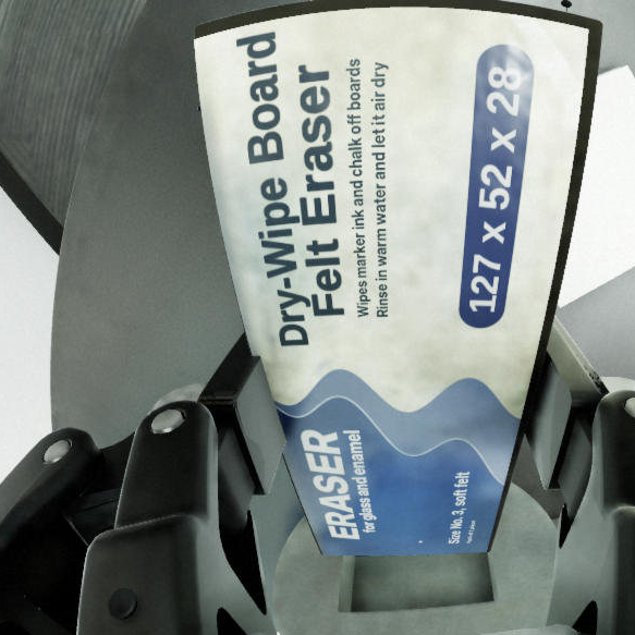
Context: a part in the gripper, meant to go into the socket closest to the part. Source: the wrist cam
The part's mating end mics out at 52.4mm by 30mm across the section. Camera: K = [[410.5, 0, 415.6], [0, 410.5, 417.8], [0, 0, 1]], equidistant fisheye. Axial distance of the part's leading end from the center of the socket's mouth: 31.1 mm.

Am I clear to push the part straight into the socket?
Not yet. Tilt the part's rear end 6 degrees left and 8 degrees away from the camera, pivoting on its leading end. Then push it straight in.

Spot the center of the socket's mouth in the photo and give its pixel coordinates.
[416, 566]

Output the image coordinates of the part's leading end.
[405, 515]

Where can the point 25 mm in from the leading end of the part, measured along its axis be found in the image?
[404, 467]

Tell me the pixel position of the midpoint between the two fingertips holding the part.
[404, 337]

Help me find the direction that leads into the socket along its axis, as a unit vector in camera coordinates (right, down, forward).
[0.12, 0.78, 0.62]

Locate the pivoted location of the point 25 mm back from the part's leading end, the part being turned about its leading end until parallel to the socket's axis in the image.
[393, 460]

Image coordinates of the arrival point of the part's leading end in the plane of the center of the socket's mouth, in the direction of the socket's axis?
[416, 564]
